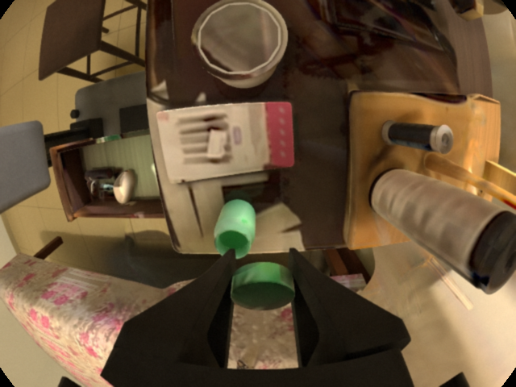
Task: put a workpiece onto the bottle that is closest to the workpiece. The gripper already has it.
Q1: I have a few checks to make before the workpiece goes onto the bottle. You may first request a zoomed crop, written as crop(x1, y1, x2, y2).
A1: crop(200, 180, 360, 340)
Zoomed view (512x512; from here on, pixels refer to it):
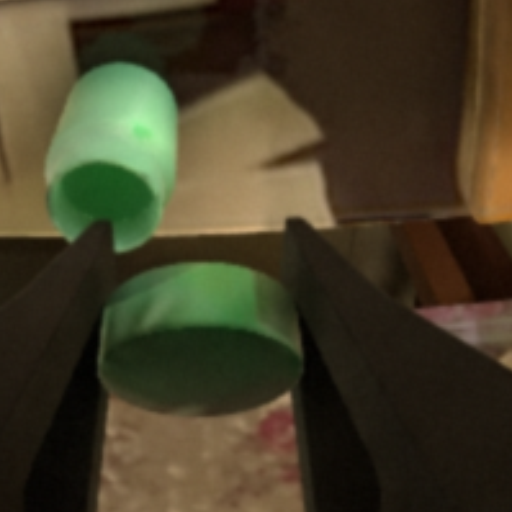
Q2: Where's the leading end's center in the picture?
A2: [199, 316]
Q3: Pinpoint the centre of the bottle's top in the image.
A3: [103, 208]
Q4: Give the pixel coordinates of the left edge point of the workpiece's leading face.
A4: [103, 311]
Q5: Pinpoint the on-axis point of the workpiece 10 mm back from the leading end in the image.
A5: [200, 373]
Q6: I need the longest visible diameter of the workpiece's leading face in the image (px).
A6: 192 px
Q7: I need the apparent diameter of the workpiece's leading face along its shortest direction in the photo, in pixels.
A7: 101 px
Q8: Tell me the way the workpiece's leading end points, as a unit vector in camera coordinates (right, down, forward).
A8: [0.00, -0.57, 0.82]
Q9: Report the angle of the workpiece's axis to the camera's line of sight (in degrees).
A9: 58°
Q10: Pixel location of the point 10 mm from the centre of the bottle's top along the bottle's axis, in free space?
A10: [98, 236]
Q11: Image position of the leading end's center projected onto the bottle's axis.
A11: [78, 348]
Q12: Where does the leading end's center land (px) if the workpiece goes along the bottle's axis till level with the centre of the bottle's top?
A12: [196, 178]
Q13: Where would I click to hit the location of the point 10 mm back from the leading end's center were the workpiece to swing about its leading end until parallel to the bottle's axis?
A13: [200, 363]
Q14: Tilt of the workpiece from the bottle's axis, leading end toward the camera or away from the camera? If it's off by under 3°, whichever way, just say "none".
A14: Toward
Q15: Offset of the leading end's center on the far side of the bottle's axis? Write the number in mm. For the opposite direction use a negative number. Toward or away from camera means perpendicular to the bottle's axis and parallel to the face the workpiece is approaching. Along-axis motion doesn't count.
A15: -9.4
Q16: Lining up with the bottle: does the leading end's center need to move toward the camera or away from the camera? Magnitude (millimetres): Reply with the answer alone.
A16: Away, 9.4 mm
